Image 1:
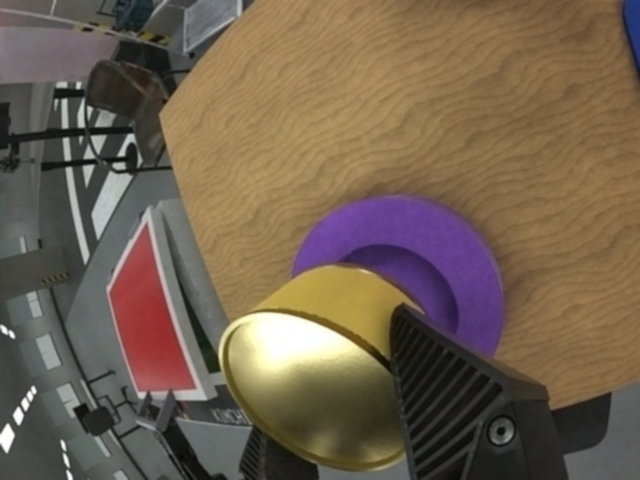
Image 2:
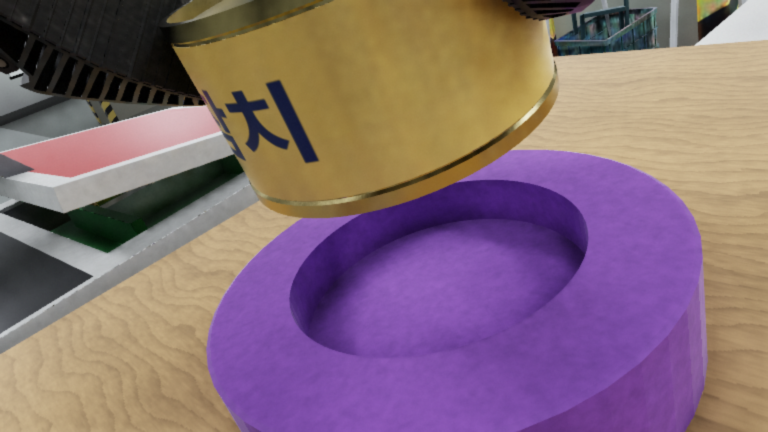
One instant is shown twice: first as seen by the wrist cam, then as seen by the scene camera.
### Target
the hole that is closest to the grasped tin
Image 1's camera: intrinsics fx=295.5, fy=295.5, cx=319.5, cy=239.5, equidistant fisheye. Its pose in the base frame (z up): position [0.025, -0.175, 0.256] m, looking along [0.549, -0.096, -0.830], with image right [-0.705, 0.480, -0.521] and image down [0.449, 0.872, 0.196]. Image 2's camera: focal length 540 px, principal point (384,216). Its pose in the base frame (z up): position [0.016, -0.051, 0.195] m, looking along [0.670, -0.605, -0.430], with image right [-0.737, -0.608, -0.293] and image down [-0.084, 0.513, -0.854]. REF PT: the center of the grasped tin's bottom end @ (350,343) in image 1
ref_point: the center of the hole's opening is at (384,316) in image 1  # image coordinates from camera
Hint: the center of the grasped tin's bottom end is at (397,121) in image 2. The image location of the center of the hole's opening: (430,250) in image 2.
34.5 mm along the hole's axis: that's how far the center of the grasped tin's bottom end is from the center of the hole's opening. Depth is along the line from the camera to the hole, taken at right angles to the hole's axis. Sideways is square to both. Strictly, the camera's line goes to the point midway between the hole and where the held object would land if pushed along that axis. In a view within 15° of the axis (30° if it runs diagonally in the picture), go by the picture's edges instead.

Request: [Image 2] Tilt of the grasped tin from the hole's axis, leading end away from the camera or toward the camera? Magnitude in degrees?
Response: 6° away
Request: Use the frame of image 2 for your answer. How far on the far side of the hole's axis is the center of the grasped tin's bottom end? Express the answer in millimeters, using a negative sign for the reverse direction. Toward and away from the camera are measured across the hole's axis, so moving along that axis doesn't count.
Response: +3.4
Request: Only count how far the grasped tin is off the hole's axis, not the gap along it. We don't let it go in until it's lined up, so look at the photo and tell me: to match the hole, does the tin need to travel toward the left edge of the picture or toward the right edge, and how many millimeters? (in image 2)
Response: Toward the left edge, 1.6 mm
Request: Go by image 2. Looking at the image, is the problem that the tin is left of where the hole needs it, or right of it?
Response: It's right of it.
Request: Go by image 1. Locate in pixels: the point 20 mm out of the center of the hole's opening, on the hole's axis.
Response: (369,334)
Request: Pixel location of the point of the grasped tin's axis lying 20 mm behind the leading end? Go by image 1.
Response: (330,372)
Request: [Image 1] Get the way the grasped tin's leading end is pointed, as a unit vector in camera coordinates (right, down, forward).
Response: [0.45, -0.29, 0.85]
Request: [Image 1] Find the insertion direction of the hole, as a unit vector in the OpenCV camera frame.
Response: [0.52, -0.20, 0.83]
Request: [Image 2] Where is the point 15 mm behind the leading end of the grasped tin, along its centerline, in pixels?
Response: (375,62)
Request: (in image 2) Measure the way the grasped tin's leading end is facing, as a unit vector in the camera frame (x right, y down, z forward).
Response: [0.35, 0.79, 0.51]
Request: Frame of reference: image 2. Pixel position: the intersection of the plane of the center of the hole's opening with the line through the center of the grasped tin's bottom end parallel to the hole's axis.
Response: (434,242)
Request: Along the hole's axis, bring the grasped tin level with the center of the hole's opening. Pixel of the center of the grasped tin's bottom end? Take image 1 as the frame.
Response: (379,311)
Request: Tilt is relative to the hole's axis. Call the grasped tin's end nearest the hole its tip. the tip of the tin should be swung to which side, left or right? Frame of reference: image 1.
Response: right
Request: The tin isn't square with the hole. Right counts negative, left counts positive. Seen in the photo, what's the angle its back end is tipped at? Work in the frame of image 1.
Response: -6°
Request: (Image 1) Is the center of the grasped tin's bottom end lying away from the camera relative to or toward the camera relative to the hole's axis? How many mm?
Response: 0.4 mm toward
